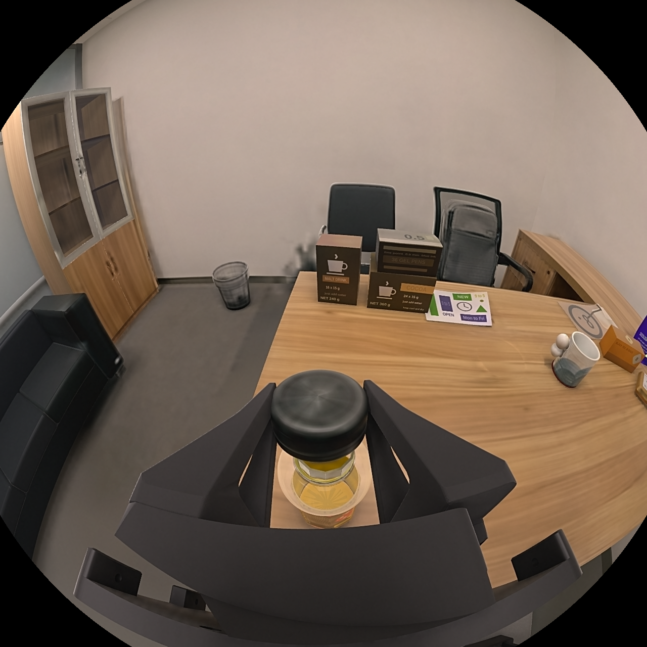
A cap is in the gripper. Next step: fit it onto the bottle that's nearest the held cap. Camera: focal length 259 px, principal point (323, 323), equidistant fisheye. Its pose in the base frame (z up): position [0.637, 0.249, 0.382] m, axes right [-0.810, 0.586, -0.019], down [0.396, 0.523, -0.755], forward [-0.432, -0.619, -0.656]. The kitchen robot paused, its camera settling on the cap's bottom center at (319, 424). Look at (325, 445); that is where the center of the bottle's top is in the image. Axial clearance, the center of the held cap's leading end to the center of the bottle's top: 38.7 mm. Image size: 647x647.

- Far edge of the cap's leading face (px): (318, 394)
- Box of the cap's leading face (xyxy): [273, 394, 365, 463]
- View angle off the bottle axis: 22°
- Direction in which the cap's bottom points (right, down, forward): [0.02, 0.89, 0.45]
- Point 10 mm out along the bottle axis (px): (324, 438)
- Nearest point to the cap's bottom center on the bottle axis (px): (323, 414)
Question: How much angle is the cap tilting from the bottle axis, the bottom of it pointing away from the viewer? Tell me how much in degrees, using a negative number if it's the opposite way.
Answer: -14
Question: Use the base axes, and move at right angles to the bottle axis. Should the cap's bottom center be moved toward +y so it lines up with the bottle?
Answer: No
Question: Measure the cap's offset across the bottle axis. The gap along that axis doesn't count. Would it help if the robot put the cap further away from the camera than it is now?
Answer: Yes
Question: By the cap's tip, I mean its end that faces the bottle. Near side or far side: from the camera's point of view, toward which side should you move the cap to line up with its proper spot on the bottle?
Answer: Far side
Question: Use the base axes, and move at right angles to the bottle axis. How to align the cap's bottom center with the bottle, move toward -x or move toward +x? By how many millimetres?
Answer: -x, 5 mm
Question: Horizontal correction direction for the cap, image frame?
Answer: right
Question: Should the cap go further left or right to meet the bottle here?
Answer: right
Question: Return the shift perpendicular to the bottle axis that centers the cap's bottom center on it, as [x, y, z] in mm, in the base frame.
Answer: [-4.9, -3.4, 0.0]
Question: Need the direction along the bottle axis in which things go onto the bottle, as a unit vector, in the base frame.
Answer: [0.00, 0.00, -1.00]
